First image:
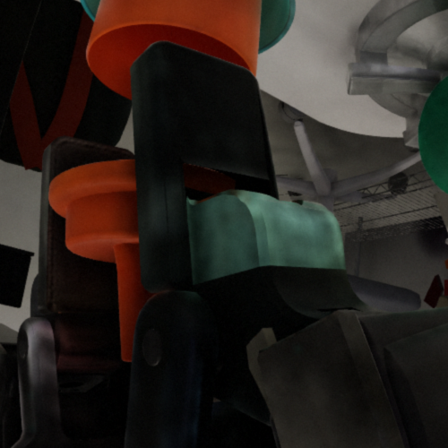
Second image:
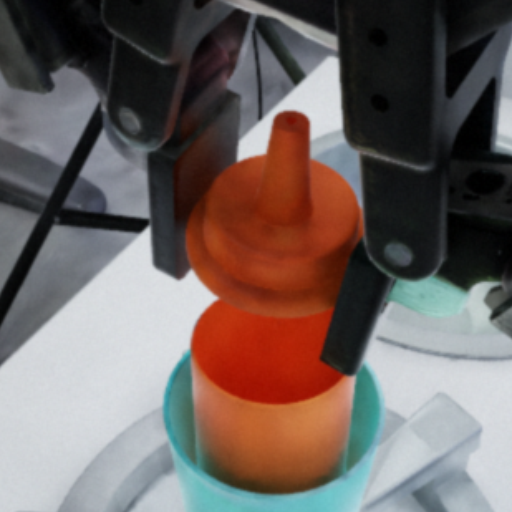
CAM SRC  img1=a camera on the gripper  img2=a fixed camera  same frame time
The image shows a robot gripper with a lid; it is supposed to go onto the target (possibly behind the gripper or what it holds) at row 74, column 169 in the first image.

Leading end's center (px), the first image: (146, 195)
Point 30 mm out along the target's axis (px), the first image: (144, 216)
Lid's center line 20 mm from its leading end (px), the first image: (142, 304)
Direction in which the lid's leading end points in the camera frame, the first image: [0.05, -0.94, 0.33]
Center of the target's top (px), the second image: (274, 338)
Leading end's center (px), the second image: (279, 242)
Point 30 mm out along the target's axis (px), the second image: (278, 227)
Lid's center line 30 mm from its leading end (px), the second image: (291, 120)
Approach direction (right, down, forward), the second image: [-0.02, 0.82, 0.57]
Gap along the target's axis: 26.0 mm
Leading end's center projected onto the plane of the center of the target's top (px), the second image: (275, 337)
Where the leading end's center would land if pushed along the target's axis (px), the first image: (168, 73)

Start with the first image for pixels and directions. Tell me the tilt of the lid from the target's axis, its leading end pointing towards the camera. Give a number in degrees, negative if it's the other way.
-2

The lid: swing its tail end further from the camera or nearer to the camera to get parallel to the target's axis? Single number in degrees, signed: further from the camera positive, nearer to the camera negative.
2

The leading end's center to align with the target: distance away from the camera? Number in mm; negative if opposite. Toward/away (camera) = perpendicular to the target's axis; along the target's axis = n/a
0.3

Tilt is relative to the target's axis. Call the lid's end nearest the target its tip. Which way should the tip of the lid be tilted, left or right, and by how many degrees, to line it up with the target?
Right, 8 degrees

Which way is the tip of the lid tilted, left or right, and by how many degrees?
Left, 8 degrees
